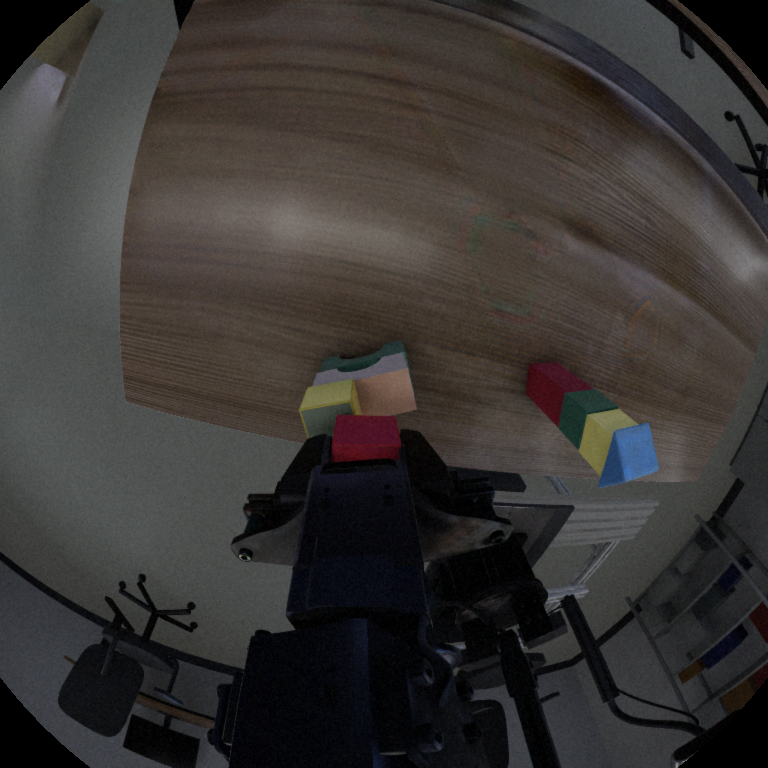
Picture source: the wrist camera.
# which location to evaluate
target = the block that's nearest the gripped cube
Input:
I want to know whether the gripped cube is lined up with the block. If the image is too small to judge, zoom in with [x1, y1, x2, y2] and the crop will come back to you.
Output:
[230, 300, 450, 520]
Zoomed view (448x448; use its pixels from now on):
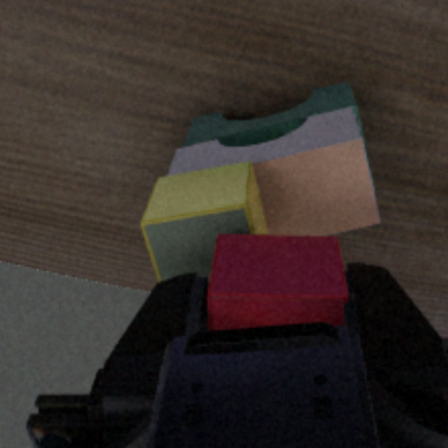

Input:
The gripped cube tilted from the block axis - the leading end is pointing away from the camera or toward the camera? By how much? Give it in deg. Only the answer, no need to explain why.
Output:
2° away

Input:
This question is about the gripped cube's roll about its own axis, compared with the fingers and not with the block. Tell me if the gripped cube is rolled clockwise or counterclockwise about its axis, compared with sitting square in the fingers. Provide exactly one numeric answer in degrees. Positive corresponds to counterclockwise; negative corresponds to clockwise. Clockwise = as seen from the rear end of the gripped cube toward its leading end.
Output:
-6

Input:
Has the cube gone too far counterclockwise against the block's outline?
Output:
No

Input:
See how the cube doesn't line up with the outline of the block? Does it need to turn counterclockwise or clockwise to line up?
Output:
counterclockwise

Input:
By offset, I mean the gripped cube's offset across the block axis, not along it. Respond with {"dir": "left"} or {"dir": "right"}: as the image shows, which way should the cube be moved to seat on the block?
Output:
{"dir": "left"}

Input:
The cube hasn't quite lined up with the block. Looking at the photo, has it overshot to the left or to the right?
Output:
It has overshot to the right.

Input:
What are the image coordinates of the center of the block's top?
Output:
[206, 262]

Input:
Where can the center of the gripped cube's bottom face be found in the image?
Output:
[276, 282]

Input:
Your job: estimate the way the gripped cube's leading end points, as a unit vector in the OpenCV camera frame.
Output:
[-0.05, -0.36, 0.93]

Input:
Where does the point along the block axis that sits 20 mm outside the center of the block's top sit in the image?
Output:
[199, 305]

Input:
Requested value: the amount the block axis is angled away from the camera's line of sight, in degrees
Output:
31

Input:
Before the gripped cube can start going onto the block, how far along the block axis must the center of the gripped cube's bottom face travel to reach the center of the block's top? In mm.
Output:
5 mm

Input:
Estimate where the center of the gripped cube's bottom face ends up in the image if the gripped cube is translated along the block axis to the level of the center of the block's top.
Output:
[276, 272]

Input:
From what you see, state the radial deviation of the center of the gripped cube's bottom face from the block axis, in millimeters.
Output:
19
